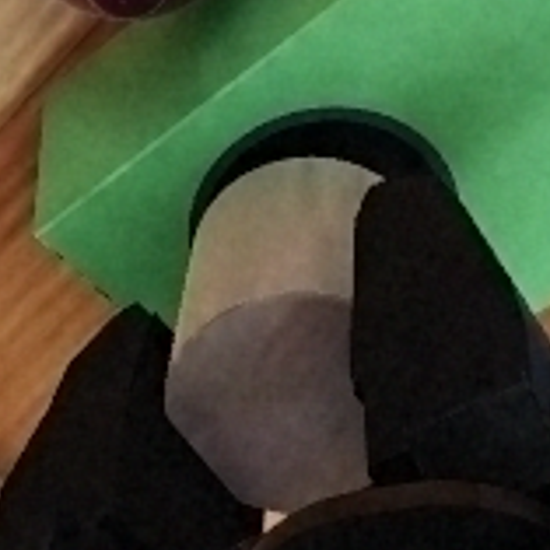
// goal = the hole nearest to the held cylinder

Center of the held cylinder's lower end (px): (312, 264)
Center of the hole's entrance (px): (325, 229)
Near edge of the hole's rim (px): (304, 123)
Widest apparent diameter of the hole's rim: 244 px
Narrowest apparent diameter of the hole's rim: 202 px
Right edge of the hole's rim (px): (445, 204)
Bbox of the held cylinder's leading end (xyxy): [192, 155, 432, 361]
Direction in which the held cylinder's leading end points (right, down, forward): [0.03, -0.59, 0.80]
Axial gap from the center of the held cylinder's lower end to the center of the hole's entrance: 7 mm
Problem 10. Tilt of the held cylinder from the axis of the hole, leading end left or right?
Right
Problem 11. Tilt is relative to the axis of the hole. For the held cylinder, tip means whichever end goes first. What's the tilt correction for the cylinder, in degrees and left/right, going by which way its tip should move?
7° left
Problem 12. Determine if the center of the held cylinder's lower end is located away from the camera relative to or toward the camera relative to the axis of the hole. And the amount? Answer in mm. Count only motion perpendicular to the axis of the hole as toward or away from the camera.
Toward, 1 mm
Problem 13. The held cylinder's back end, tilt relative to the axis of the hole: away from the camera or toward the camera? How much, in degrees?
Toward, 6 degrees
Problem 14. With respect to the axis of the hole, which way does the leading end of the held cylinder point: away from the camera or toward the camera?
Away
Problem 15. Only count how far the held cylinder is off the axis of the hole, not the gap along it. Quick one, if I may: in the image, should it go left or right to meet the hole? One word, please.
right
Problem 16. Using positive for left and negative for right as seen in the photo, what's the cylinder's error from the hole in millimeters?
+2 mm
